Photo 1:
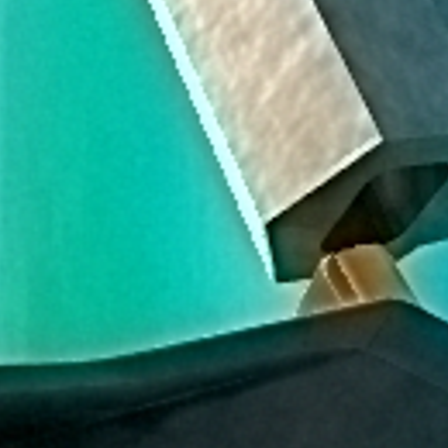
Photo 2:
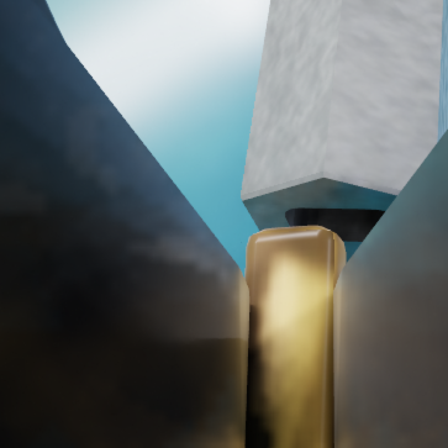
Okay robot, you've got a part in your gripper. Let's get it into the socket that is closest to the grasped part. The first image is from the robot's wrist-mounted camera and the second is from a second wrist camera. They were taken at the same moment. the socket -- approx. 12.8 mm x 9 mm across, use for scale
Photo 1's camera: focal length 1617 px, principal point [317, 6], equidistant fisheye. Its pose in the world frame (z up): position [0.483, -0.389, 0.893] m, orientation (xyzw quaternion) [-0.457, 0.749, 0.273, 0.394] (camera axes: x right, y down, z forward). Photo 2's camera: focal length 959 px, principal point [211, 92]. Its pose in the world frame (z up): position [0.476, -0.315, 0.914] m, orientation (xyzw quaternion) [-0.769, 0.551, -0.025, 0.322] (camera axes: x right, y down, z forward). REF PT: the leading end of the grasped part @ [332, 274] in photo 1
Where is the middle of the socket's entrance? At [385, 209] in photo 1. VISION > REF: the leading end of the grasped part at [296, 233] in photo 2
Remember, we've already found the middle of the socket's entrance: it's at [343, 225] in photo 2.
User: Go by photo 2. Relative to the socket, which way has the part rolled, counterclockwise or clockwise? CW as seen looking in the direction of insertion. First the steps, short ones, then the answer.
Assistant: Across its leading end, its midline runs from [253, 236] to [341, 230]
Matched to the socket, that would run from [252, 235] to [342, 232]
So it's rolled about 5° counterclockwise
So: Counterclockwise

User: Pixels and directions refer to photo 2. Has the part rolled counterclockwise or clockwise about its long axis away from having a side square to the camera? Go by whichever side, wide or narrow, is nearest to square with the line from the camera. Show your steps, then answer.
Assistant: Across its leading end, its midline runs from [253, 236] to [341, 230]
Square to the camera, that would run from [250, 231] to [343, 235]
So it's rolled about 18° counterclockwise
So: Counterclockwise

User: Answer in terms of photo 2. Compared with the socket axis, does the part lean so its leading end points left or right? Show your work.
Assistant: Leading end at [296, 233]
20 mm back along its center line: [290, 426]
If it were straight, that would be at [274, 422]
The difference has a component of 16.6 px right
At about 10.23 px/mm, that's 16.6 / 10.23 = 1.6 mm
Its rear end leans asin(1.6 / 20) = 5° that way, so its leading end points left
So: Left

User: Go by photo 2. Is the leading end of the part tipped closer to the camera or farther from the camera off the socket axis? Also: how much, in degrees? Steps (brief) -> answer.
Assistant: If it were straight, the part would be seen about 67° from end-on
It's seen about 71° from end-on
Its rear end leans 71 - 67 = 4° farther from the camera, so its leading end points closer to the camera
So: Closer, 4°

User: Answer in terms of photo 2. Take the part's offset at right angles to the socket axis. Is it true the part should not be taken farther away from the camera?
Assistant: No

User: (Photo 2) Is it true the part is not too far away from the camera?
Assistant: Yes
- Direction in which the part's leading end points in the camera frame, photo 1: [-0.47, -0.71, 0.53]
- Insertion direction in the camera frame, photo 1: [-0.38, -0.76, 0.53]
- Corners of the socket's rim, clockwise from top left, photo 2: [280, 207], [395, 209], [405, 243], [297, 239]
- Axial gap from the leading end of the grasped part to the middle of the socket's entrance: 3.3 mm
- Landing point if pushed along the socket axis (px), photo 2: [300, 206]
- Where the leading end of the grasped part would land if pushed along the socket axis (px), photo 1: [317, 241]
